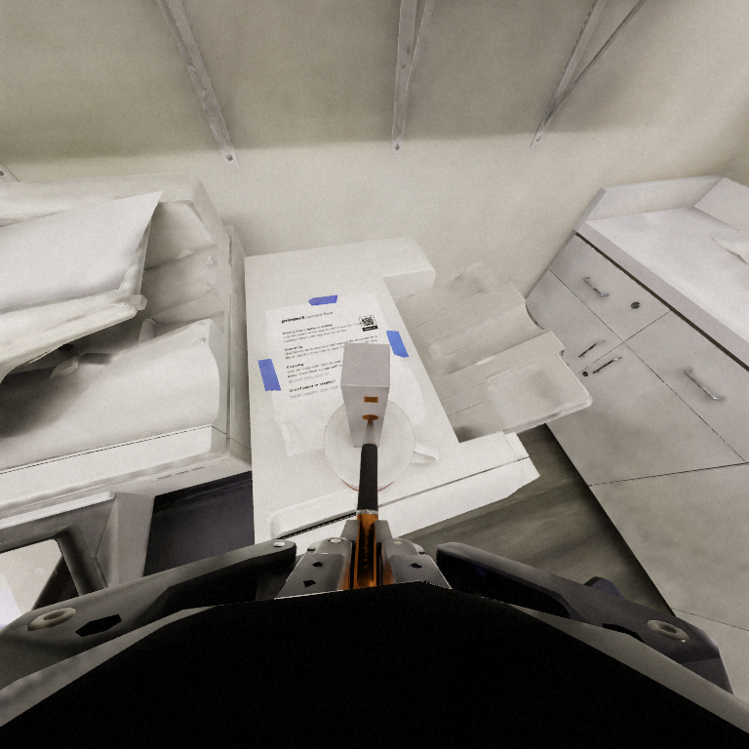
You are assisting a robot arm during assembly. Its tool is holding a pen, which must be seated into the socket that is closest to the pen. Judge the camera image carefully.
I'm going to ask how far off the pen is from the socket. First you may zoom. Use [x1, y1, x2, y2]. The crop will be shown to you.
[320, 400, 420, 500]
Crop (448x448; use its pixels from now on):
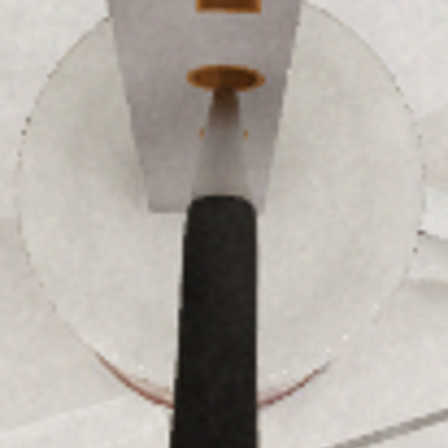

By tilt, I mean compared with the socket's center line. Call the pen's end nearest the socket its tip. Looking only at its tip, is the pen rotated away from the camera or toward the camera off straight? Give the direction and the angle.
Away from the camera, 7°

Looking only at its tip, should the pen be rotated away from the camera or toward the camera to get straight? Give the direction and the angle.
Toward the camera, 7°

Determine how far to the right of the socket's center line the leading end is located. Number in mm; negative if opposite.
0

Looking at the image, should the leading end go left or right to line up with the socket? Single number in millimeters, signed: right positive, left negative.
0

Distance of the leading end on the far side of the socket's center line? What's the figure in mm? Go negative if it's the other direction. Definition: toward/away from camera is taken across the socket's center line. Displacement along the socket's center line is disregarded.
4

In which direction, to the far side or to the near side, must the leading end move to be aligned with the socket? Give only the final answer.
near side

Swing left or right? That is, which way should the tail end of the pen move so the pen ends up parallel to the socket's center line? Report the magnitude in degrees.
0 deg

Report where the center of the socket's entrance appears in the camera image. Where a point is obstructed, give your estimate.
(225, 78)

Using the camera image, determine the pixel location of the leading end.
(225, 90)

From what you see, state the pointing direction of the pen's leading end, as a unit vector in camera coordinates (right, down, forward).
[0.02, -0.80, 0.60]

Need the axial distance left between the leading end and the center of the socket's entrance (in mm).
0

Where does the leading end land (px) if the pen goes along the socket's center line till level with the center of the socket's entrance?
(225, 88)

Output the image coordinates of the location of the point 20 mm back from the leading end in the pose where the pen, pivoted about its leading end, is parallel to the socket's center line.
(220, 224)
